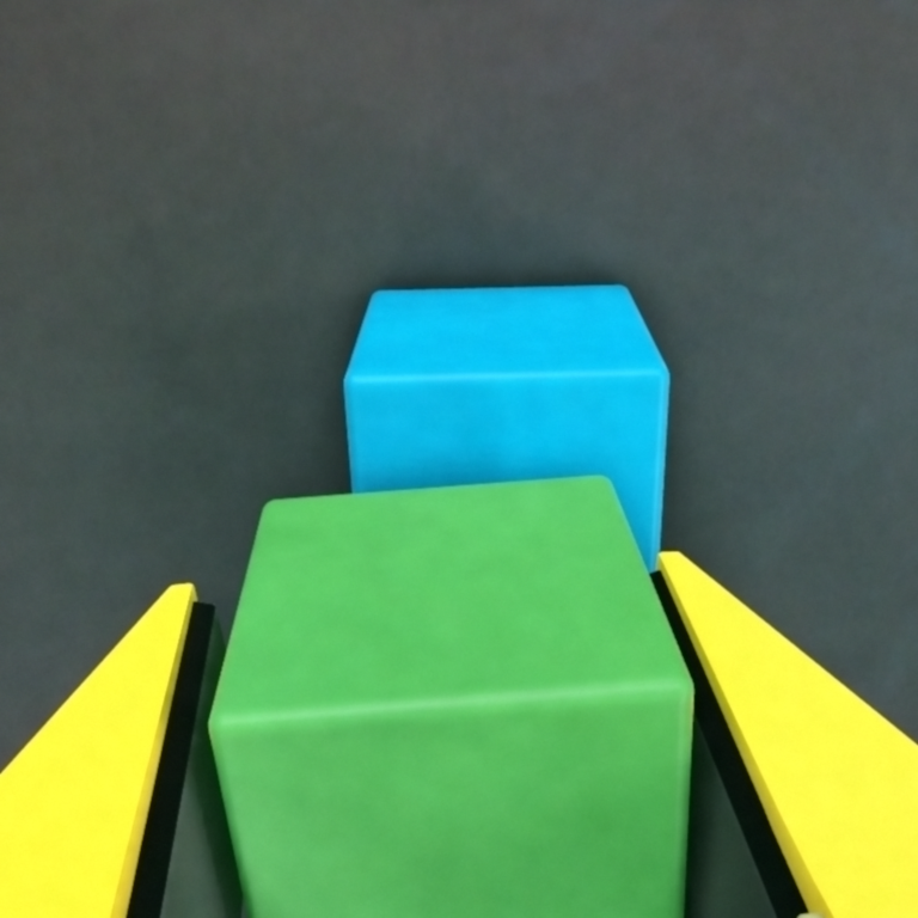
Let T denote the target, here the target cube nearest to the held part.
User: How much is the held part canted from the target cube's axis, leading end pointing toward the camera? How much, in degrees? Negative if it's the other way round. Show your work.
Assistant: Leading end at (448, 628)
20 mm back along its center line: (458, 780)
If it were straight, that would be at (442, 778)
The difference has a component of 3.0 px away from the camera
At about 10.49 px/mm, that's 3.0 / 10.49 = 0.3 mm
Its tail end leans asin(0.3 / 20) = 1° that way, so its leading end points toward the camera
=> 1
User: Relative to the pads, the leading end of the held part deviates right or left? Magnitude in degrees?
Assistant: 0°
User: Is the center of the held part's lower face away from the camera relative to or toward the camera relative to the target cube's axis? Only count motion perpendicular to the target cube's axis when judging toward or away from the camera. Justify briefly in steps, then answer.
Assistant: Leading end at (448, 628), target cube at (507, 518)
Gap along the axis ≈ 8.6 mm
Pushed straight on, it lands at (450, 579)
Its miss has a component of 60.4 px away from the camera
Scale that way ≈ 8.91 px/mm
Offset = 60.4 / 8.91 = 6.8 mm
=> Away
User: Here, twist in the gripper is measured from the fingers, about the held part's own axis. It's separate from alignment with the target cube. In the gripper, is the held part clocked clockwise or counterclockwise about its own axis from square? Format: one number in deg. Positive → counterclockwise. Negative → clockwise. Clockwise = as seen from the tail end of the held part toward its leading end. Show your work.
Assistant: Across its leading end, its midline runs from (285, 641) to (610, 615)
Square in the fingers, that would run from (284, 637) to (610, 618)
So it's rolled about 1° counterclockwise
=> 1
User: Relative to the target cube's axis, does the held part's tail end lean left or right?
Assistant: Right
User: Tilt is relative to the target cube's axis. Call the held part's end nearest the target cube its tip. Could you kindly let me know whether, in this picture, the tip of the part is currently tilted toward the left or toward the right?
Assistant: The tip is tilted toward the left.
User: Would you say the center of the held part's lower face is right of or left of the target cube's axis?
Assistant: Left
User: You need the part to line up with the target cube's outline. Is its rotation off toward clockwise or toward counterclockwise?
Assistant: It's off toward counterclockwise.
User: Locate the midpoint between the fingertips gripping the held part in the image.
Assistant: (449, 656)
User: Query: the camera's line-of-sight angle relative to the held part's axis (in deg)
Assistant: 34
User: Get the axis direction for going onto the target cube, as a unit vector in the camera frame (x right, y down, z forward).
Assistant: [0.01, -0.41, 0.91]
